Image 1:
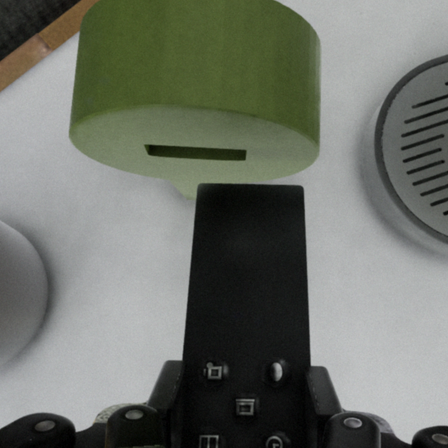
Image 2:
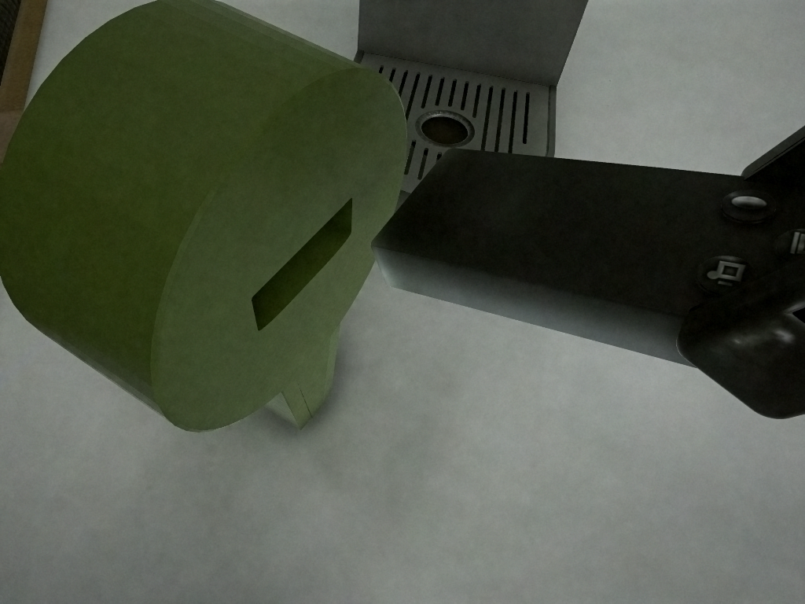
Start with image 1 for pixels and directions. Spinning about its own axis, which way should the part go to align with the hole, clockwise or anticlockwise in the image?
It should go clockwise.
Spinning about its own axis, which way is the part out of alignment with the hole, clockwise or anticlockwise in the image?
It's out anticlockwise.
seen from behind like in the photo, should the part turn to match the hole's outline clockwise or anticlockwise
clockwise
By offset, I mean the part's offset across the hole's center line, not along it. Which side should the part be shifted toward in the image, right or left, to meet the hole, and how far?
Left, 21.6 mm
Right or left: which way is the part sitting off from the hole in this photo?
right
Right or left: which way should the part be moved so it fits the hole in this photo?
left
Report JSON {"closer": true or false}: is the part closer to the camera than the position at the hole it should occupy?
{"closer": true}
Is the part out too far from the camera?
No
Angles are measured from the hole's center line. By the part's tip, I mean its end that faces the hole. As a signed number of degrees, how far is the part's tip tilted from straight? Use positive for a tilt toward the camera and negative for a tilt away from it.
-21°
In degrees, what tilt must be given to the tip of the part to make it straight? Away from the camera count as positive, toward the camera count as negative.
-21°
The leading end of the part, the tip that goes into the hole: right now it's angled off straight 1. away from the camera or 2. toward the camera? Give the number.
1
